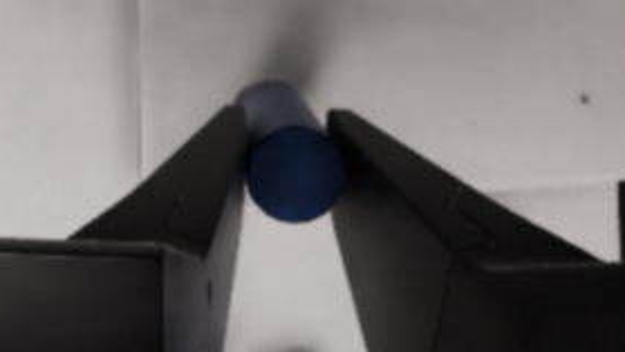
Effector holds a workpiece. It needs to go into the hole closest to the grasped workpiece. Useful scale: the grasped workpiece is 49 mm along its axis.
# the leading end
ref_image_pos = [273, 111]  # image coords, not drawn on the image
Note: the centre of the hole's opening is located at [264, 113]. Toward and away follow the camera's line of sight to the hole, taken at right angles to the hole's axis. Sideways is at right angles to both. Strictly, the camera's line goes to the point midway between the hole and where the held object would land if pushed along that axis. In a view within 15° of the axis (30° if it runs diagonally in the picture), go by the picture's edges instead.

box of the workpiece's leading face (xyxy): [241, 79, 306, 143]
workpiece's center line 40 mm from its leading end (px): [291, 158]
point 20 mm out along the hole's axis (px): [290, 123]
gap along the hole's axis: 3 mm
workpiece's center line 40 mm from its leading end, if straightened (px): [341, 135]
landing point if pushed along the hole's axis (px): [270, 110]
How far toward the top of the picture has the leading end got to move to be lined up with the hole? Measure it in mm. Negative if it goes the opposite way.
-1
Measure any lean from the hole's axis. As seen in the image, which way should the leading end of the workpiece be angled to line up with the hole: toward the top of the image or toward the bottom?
bottom
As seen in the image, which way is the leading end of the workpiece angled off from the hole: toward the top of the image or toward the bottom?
top
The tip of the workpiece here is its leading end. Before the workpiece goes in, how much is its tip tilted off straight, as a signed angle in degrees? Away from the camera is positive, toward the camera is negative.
+10°
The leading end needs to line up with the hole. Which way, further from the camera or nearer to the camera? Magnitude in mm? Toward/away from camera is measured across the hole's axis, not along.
nearer, 1 mm
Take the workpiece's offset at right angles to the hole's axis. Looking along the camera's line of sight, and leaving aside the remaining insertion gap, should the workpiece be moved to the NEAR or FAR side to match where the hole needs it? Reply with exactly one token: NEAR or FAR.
NEAR
